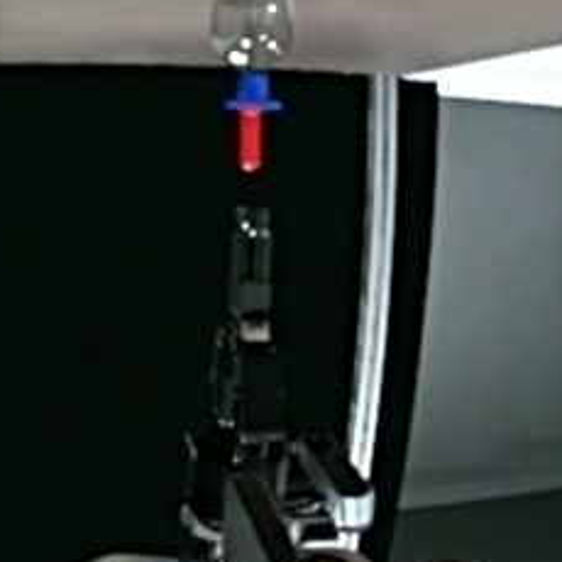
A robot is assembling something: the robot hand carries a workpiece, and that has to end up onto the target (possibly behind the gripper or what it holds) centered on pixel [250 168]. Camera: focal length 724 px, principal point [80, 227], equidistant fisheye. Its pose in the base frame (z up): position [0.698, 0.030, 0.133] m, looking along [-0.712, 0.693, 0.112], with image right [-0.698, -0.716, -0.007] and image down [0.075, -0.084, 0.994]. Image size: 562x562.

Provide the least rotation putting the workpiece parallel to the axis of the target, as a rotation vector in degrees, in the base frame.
[0, 0, 0]

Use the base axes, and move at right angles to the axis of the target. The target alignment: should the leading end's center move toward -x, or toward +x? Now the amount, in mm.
Unclear from this view: somewhere between 11 mm -x and 3 mm +x. A closer look or another angle would help.

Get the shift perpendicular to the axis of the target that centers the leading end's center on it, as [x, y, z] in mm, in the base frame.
[-0.1, 3.1, 0.0]

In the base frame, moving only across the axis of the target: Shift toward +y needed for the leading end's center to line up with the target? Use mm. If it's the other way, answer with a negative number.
3

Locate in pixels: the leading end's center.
[252, 207]

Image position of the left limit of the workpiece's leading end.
[236, 207]

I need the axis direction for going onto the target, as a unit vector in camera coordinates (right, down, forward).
[0.01, -0.99, -0.11]

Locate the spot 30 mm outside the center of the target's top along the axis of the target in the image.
[248, 211]

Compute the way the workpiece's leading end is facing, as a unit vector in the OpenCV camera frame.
[0.01, -0.99, -0.11]

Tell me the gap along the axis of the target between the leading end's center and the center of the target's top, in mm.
27 mm
